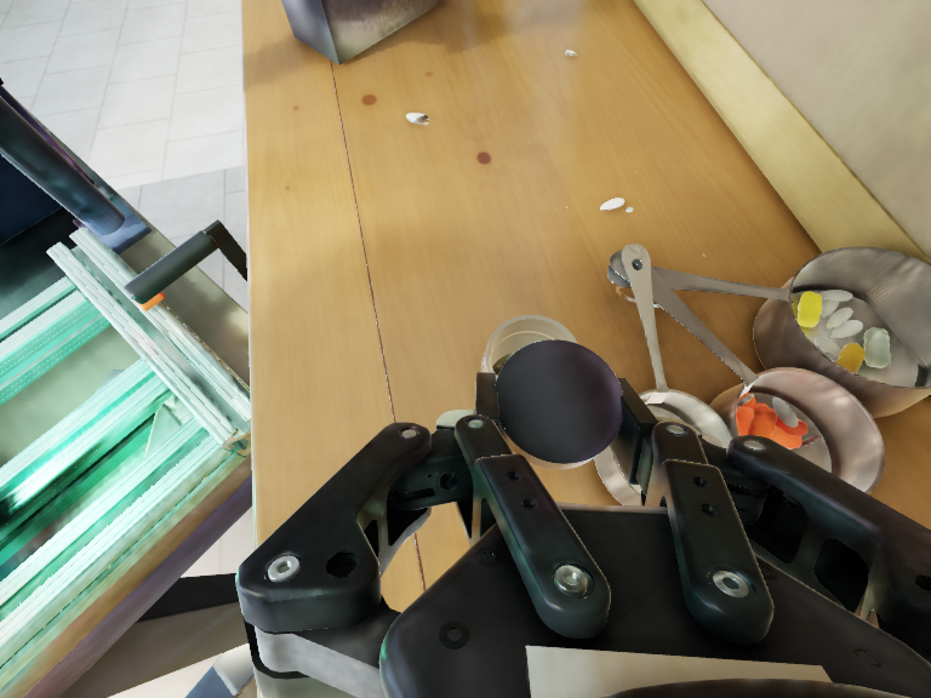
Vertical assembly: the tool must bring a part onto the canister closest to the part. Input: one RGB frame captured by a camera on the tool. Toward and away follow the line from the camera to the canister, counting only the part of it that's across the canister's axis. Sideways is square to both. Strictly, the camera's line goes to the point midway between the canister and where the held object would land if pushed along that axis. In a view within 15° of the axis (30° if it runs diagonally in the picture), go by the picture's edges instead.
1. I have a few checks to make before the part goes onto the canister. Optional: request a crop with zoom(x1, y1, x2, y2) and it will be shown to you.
zoom(400, 240, 810, 650)
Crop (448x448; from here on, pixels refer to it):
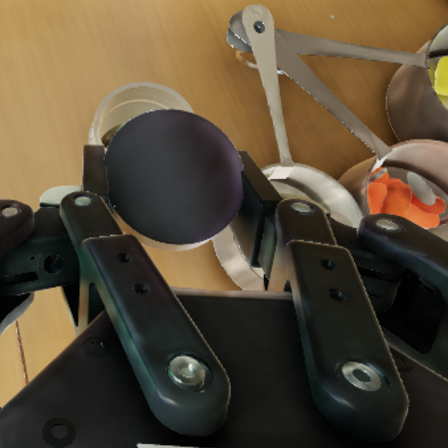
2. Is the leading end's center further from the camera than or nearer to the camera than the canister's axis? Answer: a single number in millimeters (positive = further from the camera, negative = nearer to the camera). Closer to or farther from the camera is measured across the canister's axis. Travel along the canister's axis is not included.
-20.8
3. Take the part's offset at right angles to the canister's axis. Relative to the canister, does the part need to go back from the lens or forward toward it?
Back from the lens, 20.8 mm.
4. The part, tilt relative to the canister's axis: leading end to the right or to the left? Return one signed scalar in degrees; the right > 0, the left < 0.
-1.8
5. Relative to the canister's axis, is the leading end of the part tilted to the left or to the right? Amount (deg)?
left, 1.8°
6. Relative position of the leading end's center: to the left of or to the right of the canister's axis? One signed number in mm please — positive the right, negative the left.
13.3
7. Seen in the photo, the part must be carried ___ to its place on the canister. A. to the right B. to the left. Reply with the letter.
B
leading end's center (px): (167, 183)
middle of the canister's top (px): (145, 126)
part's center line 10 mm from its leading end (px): (172, 173)
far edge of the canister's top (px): (160, 84)
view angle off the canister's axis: 26.0°
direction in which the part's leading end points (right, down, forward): [0.01, 0.42, 0.91]
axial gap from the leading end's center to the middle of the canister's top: 7.3 mm
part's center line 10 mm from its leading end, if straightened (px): (171, 173)
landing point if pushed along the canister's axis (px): (164, 190)
